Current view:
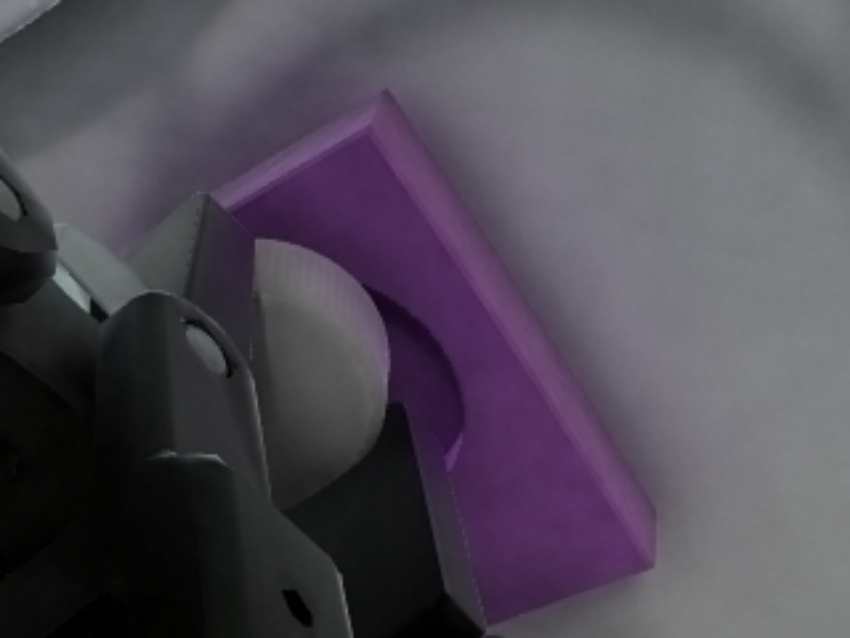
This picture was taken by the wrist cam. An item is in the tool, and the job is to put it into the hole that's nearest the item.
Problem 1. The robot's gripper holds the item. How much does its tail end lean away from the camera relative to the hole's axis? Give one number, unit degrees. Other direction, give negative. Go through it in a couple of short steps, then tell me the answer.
Leading end at (254, 358)
10 mm back along its center line: (250, 409)
If it were straight, that would be at (229, 408)
The difference has a component of 6.2 px toward the camera
At about 7.95 px/mm, that's 6.2 / 7.95 = 0.8 mm
Its tail end leans asin(0.8 / 10) = 5° that way, so its leading end points away from the camera
=> -5
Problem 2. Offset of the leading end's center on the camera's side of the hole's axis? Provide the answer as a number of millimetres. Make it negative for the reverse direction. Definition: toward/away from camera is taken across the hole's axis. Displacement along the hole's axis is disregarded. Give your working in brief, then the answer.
Leading end at (254, 358), hole at (314, 406)
Gap along the axis ≈ 4.8 mm
Pushed straight in, it lands at (265, 336)
Its miss has a component of 43.7 px toward the camera
Scale that way ≈ 7.42 px/mm
Offset = 43.7 / 7.42 = 5.9 mm
=> 5.9
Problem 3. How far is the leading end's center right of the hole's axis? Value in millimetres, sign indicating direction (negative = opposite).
-8.2
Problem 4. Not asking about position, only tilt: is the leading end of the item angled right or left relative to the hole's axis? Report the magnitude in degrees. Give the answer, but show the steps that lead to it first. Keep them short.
Leading end at (254, 358)
10 mm back along its center line: (250, 409)
If it were straight, that would be at (229, 408)
The difference has a component of 19.6 px right
At about 9.9 px/mm, that's 19.6 / 9.9 = 2.0 mm
Its tail end leans asin(2.0 / 10) = 12° that way, so its leading end points left
=> left, 12°
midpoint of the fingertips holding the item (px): (250, 376)
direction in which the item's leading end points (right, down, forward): [0.11, -0.56, 0.82]
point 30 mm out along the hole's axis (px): (244, 576)
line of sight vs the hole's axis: 35°
